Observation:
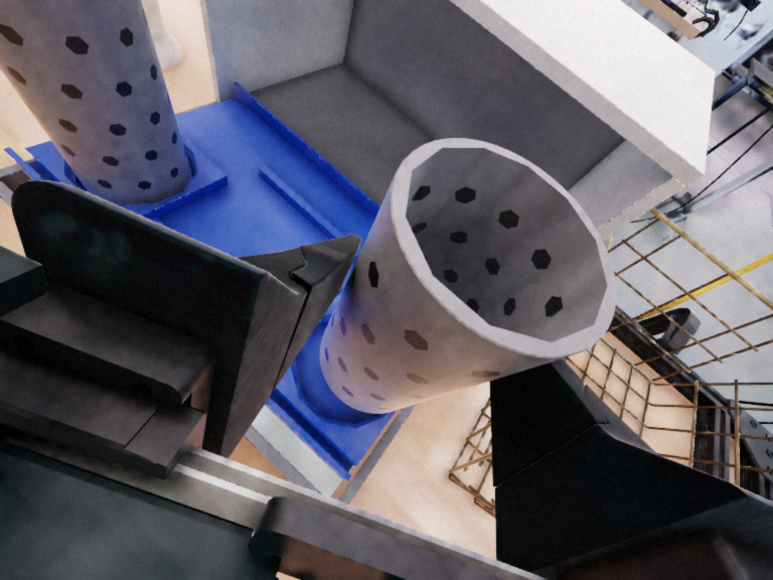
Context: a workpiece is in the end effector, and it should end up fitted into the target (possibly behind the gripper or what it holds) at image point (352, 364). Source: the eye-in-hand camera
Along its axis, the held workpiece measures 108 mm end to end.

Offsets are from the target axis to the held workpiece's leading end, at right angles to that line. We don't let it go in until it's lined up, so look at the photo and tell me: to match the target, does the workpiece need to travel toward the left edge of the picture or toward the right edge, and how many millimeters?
Toward the left edge, 7 mm
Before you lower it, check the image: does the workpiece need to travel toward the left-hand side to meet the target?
Yes
